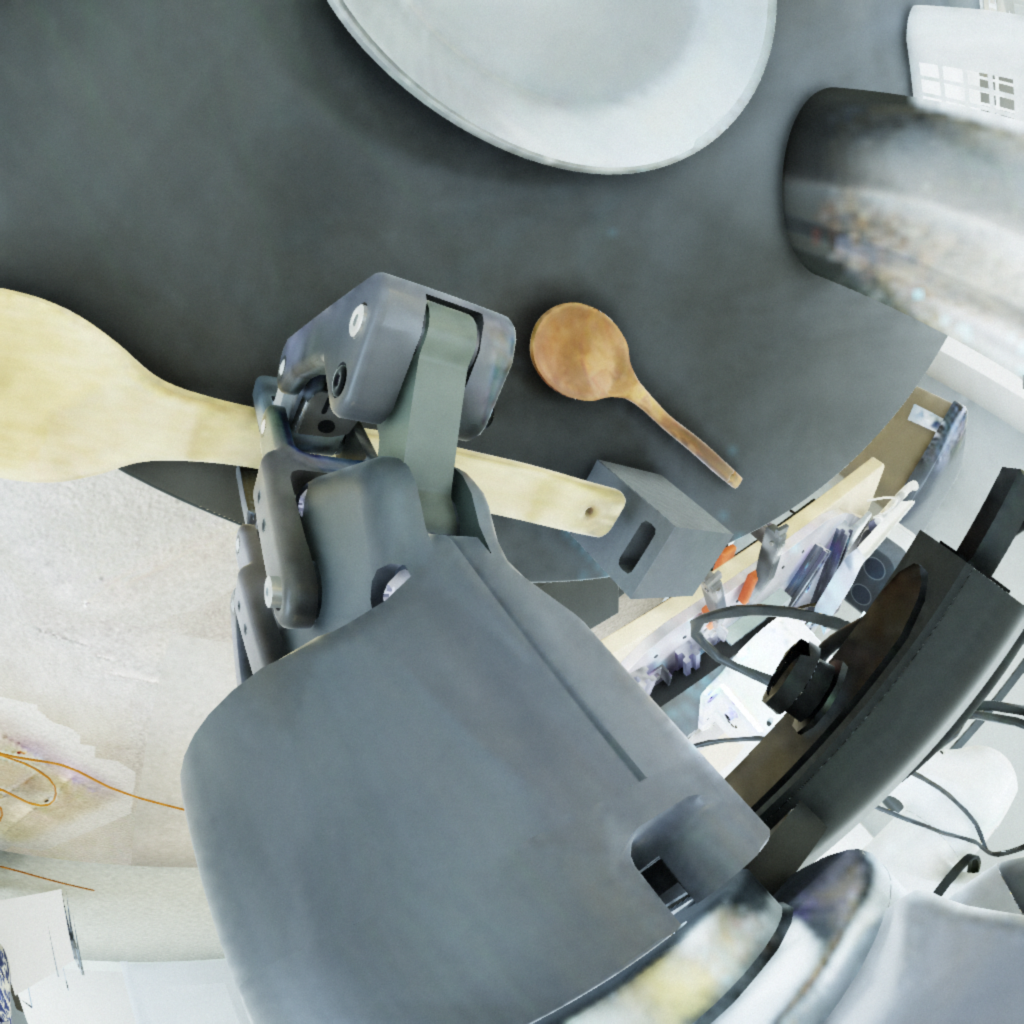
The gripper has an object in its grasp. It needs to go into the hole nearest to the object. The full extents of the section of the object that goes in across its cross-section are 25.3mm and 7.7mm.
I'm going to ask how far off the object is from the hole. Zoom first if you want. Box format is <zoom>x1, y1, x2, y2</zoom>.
<zoom>470, 380, 740, 650</zoom>
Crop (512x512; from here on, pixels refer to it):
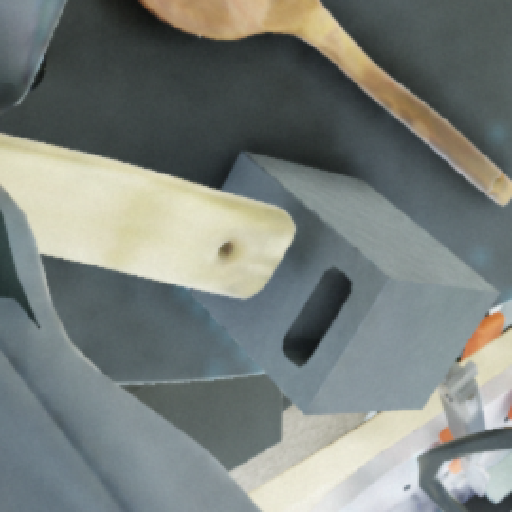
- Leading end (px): (275, 256)
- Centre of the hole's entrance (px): (316, 317)
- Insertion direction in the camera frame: [0.79, 0.09, 0.61]
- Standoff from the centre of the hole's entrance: 15.1 mm
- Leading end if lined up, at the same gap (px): (278, 314)
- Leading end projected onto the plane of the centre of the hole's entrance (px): (313, 261)
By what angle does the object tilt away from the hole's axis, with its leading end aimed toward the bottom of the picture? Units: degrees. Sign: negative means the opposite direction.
3.5
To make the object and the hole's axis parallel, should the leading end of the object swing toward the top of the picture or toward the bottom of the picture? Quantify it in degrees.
Up, 3.5°
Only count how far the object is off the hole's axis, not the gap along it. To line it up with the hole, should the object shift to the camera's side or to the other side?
the camera's side
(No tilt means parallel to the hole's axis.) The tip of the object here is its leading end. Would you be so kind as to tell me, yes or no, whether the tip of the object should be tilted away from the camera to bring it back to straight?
Yes
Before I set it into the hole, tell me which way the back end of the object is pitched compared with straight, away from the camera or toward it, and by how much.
Away from the camera by 3.9°
